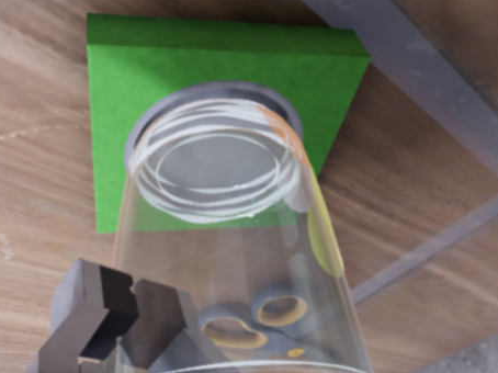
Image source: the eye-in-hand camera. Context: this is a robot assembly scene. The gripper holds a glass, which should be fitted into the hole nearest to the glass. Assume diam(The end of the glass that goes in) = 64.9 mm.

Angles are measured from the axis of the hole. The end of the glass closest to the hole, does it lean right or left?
It leans right.
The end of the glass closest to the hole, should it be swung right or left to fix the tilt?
It should be swung left.
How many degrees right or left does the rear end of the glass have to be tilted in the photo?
8° right.
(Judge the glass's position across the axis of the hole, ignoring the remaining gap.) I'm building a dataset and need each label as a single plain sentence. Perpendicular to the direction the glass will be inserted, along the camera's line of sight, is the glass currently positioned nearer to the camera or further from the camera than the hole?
It is positioned nearer to the camera.
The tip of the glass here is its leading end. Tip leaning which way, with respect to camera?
Toward the camera.
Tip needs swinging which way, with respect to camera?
Away from the camera.
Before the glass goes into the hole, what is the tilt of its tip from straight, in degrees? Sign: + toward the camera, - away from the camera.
+8°
